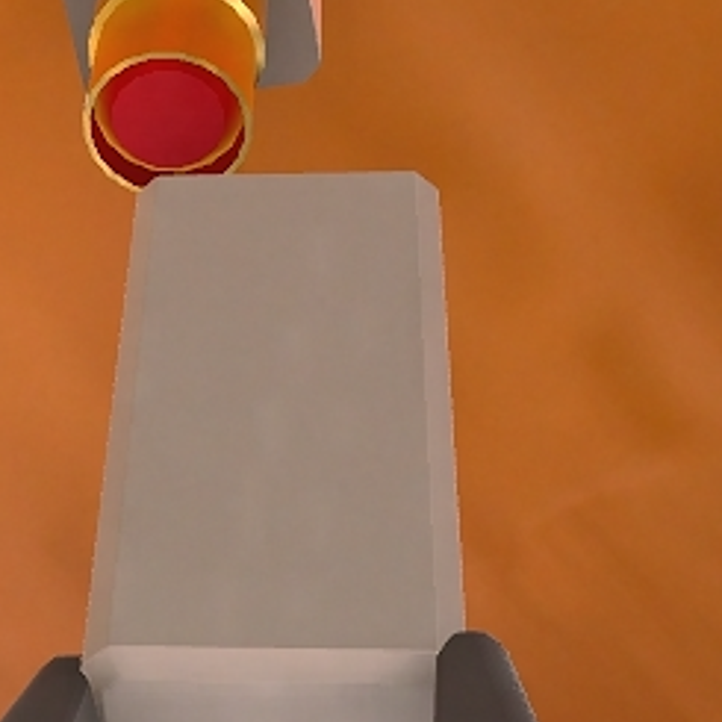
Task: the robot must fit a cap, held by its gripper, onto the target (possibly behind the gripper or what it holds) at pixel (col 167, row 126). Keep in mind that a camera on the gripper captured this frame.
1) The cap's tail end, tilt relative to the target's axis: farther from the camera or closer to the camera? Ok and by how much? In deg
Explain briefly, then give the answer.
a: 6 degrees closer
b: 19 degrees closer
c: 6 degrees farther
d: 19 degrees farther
If it were straight, the cap would be seen about 35° from end-on
It's seen about 41° from end-on
Its tail end leans 41 - 35 = 6° farther from the camera, so its leading end points closer to the camera
=> c
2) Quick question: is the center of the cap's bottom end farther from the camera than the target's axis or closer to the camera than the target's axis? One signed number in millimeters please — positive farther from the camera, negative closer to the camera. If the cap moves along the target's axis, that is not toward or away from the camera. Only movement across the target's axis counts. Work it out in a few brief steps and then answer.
Leading end at (290, 288), target at (167, 126)
Gap along the axis ≈ 12.7 mm
Pushed straight on, it lands at (292, 196)
Its miss has a component of 61.2 px farther from the camera
Scale that way ≈ 10.94 px/mm
Offset = 61.2 / 10.94 = 5.6 mm
=> 5.6
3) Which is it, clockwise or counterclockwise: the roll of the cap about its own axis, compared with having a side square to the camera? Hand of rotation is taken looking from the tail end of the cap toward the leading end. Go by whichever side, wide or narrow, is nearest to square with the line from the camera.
counterclockwise
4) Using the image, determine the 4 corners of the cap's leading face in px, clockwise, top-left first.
(134, 176), (438, 171), (437, 393), (156, 394)
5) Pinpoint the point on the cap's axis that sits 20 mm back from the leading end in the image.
(285, 486)
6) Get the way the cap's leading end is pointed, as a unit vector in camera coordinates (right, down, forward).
[0.10, -0.61, 0.79]
